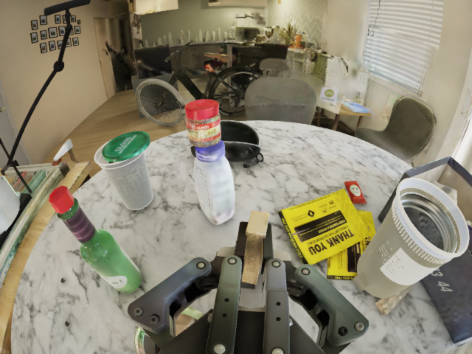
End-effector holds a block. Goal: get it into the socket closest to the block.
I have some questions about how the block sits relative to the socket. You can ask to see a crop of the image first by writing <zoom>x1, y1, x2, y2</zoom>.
<zoom>200, 200, 330, 330</zoom>
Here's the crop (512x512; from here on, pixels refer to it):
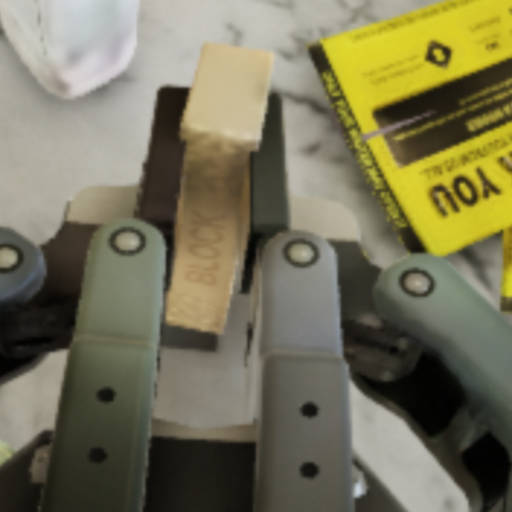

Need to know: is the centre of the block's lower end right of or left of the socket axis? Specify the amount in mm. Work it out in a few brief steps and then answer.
Bottom at (202, 290), socket at (189, 299)
Gap along the axis ≈ 17.4 mm
Pushed straight in, it lands at (199, 314)
Its miss has a component of 11.3 px right
Scale that way ≈ 3.63 px/mm
Offset = 11.3 / 3.63 = 3.1 mm
Final answer: Right, 3.1 mm

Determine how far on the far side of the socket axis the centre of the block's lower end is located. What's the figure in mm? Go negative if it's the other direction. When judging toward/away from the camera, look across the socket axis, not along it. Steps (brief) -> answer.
Bottom at (202, 290), socket at (189, 299)
Gap along the axis ≈ 17.4 mm
Pushed straight in, it lands at (199, 314)
Its miss has a component of 13.6 px toward the camera
Scale that way ≈ 3.23 px/mm
Offset = 13.6 / 3.23 = 4.2 mm
Final answer: -4.2

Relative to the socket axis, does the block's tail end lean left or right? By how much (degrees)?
0°

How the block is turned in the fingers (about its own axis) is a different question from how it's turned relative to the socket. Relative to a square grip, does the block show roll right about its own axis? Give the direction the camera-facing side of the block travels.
No

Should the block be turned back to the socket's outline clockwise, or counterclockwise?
counterclockwise

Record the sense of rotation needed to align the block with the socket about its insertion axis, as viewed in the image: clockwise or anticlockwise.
anticlockwise

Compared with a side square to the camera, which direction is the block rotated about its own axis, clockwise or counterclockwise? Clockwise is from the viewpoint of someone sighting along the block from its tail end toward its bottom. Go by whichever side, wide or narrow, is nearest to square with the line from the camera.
Clockwise

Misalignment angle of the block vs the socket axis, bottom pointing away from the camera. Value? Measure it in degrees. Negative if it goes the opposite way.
-7

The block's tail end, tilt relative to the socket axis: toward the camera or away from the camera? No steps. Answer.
Away
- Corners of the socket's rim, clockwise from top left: (158, 249), (229, 255), (222, 352), (146, 345)
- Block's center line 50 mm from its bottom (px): (219, 171)
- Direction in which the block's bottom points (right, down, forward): [-0.02, 0.84, 0.54]
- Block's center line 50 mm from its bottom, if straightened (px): (216, 194)
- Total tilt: 7°
